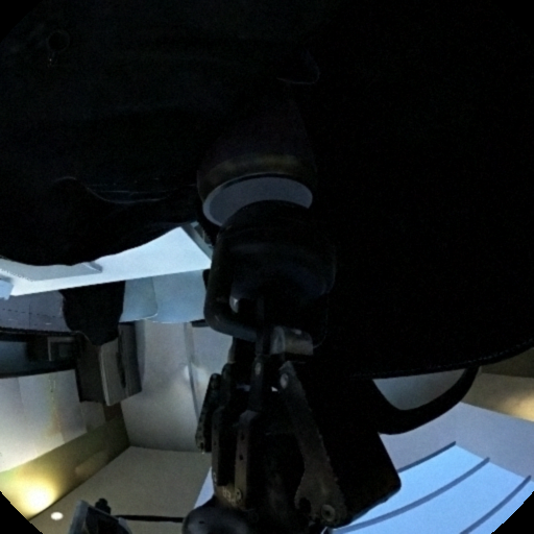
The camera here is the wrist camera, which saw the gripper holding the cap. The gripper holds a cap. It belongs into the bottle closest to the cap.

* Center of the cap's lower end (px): [276, 239]
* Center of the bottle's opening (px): [261, 207]
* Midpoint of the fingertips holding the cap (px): [264, 294]
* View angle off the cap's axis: 50°
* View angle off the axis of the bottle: 62°
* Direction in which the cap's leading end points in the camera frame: [0.10, -0.83, 0.55]
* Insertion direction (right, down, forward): [-0.13, -0.96, 0.24]
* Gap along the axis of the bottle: 21.9 mm
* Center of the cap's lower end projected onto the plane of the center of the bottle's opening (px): [272, 210]
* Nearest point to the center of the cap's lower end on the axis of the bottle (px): [265, 237]
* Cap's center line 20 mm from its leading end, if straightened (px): [280, 268]

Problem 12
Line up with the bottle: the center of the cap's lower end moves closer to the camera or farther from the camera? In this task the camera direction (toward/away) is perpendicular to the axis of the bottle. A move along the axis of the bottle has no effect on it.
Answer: Closer

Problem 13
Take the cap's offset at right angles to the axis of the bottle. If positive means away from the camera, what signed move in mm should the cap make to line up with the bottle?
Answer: -7.5 mm

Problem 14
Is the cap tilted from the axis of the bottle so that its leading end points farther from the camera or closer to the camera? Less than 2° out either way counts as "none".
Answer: Farther

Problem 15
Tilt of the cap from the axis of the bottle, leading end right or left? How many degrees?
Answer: 11° right

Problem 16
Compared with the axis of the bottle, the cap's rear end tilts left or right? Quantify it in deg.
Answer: 11° left
